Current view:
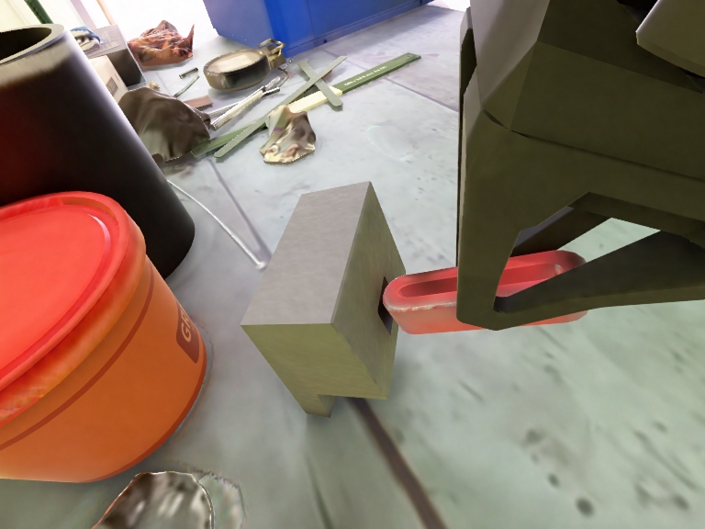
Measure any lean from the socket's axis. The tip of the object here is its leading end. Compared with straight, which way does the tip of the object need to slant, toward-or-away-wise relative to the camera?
Toward the camera
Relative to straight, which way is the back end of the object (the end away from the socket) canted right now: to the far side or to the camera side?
Camera side
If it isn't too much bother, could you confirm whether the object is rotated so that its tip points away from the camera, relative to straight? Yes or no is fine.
Yes
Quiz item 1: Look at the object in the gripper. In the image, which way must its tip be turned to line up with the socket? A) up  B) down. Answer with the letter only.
A
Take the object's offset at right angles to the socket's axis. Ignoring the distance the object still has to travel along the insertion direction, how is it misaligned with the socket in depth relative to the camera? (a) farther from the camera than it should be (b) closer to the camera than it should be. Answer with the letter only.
b
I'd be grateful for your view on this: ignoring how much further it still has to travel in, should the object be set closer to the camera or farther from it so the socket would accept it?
farther
